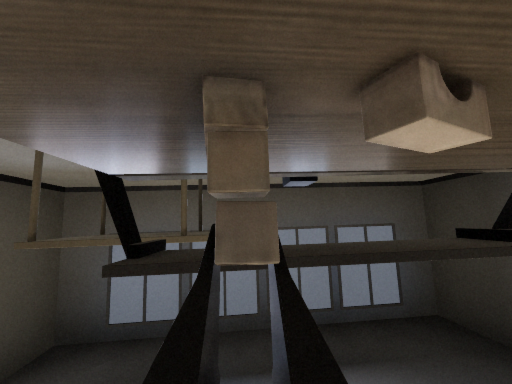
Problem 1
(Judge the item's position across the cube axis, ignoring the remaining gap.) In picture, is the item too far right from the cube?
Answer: Yes
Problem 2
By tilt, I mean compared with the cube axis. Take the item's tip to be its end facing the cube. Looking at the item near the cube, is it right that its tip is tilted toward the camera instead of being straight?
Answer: No
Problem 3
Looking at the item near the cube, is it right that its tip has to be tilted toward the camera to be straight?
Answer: Yes
